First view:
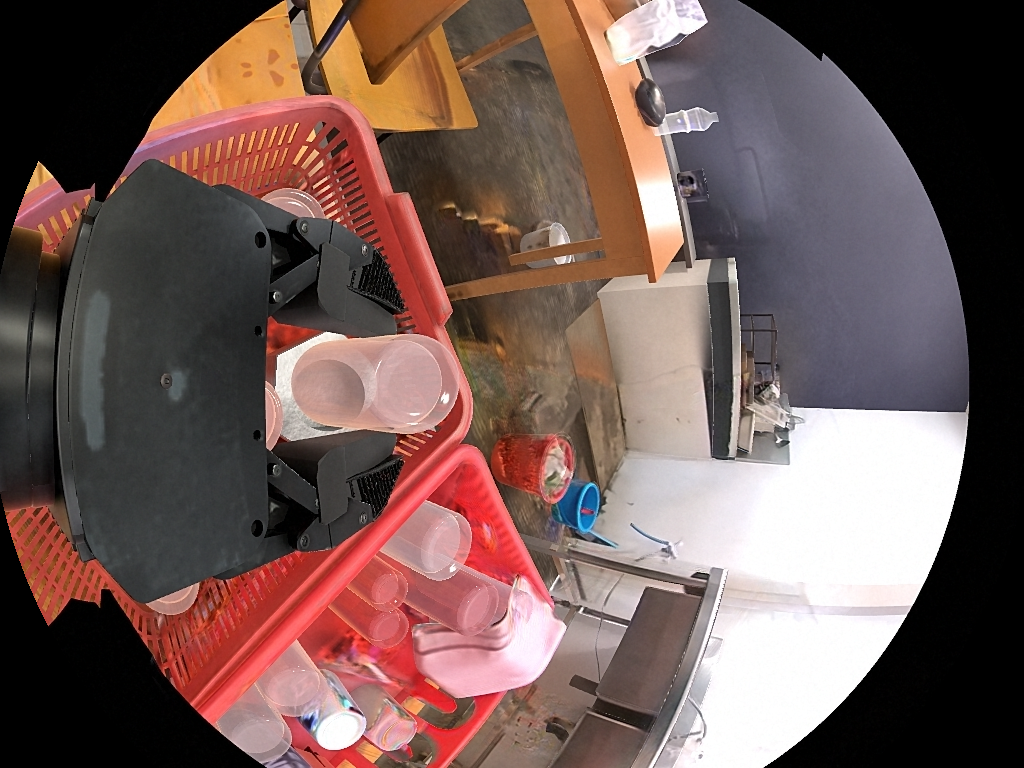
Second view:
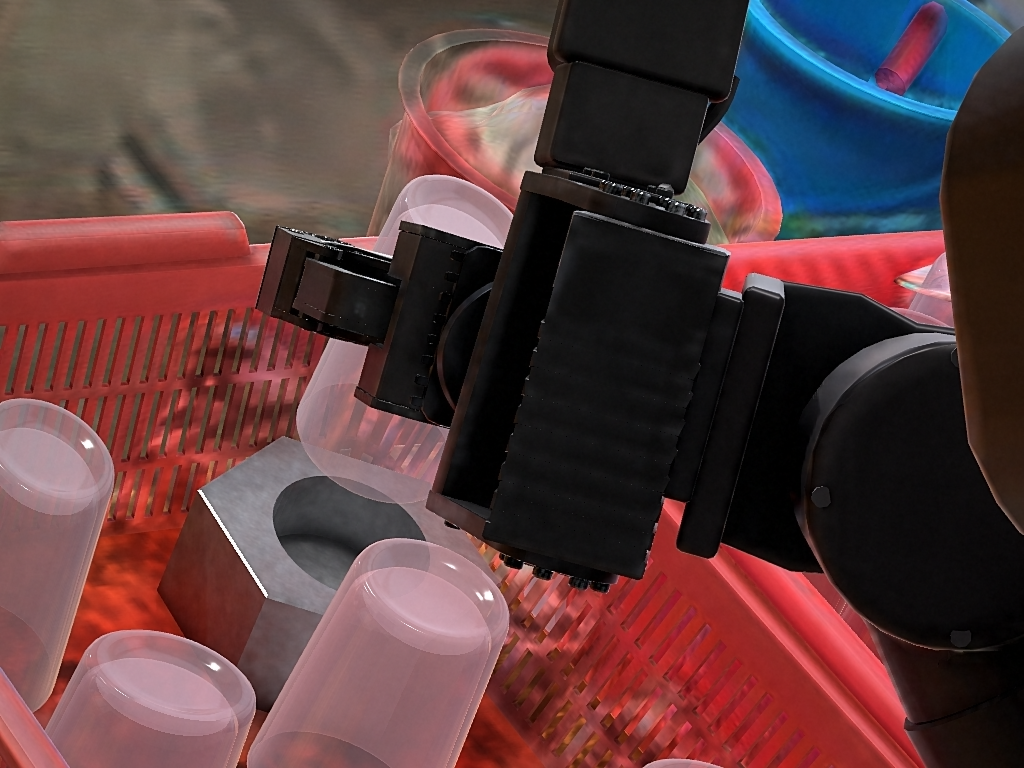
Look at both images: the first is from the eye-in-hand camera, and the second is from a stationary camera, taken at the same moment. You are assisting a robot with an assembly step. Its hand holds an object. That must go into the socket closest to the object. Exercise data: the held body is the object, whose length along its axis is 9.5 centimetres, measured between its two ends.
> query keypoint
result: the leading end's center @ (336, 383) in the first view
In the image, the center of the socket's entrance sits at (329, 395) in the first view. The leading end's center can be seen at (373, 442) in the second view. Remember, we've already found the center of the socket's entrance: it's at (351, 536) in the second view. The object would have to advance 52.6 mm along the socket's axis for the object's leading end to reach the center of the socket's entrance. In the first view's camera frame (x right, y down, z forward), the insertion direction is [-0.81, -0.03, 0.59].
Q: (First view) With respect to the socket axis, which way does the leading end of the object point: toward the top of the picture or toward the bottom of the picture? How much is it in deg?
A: 0°
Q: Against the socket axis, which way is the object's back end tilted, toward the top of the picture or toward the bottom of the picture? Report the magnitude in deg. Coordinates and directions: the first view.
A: 0°
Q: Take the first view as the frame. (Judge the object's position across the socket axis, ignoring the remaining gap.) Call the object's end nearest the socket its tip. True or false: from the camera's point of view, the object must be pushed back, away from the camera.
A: True
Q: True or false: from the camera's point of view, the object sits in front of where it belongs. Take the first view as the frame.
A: True
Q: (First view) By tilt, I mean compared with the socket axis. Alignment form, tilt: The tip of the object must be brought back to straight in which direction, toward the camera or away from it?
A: The tip must be brought back 2° toward the camera.
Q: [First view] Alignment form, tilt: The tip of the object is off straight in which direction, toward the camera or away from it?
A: The tip is off straight by 2° away from the camera.
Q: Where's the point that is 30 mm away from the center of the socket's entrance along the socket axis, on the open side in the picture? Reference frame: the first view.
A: (346, 397)
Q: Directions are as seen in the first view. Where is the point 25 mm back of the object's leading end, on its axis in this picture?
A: (353, 383)
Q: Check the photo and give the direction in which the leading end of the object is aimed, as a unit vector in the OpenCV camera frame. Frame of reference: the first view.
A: [-0.79, -0.02, 0.62]
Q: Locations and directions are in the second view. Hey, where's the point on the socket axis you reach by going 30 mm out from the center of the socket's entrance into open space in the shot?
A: (380, 470)
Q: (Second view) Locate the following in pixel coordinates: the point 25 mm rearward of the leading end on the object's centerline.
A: (398, 385)
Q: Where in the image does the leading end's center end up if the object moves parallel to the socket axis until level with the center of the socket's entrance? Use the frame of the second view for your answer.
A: (322, 561)
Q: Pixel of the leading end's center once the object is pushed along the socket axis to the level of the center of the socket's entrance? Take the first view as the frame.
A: (308, 381)
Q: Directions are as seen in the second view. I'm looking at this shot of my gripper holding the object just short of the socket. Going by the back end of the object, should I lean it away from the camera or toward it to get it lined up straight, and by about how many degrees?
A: Away from the camera, 2°
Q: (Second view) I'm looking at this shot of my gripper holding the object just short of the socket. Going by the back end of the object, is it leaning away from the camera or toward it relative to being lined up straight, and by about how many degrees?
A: Toward the camera, 2°
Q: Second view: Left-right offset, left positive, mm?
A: 6.0 mm
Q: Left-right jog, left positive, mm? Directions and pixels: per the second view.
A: -6.0 mm
